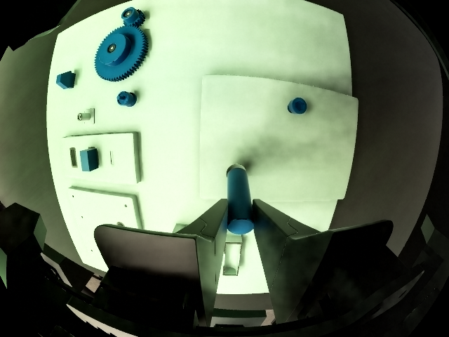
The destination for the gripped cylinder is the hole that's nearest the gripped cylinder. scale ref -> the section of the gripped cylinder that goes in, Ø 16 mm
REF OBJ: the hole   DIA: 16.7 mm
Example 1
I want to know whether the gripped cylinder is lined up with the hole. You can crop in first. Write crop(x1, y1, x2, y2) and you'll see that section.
crop(190, 130, 290, 230)
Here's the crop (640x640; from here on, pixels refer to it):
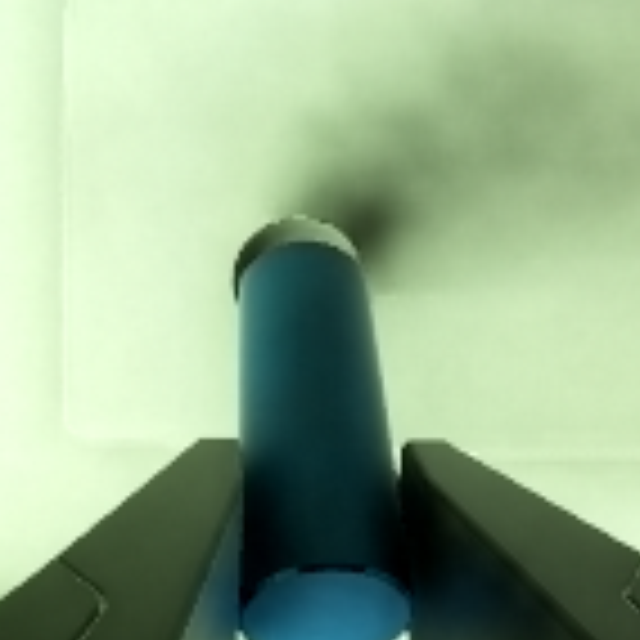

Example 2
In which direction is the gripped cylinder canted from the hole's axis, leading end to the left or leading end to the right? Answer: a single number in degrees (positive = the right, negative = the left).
5

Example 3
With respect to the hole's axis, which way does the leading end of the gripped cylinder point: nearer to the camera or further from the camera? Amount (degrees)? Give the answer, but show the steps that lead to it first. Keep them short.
Leading end at (303, 291)
30 mm back along its center line: (316, 467)
If it were straight, that would be at (323, 384)
The difference has a component of 87.2 px further from the camera
At about 9.05 px/mm, that's 87.2 / 9.05 = 9.6 mm
Its rear end leans asin(9.6 / 30) = 19° that way, so its leading end points nearer to the camera
Final answer: 19° nearer
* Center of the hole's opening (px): (297, 280)
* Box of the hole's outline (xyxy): [234, 217, 361, 339]
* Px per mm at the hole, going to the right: 7.7
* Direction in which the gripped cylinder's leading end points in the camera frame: [0.02, -0.56, 0.82]
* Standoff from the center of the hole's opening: 8.6 mm
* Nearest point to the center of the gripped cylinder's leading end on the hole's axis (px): (302, 300)
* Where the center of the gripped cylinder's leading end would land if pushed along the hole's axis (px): (299, 272)
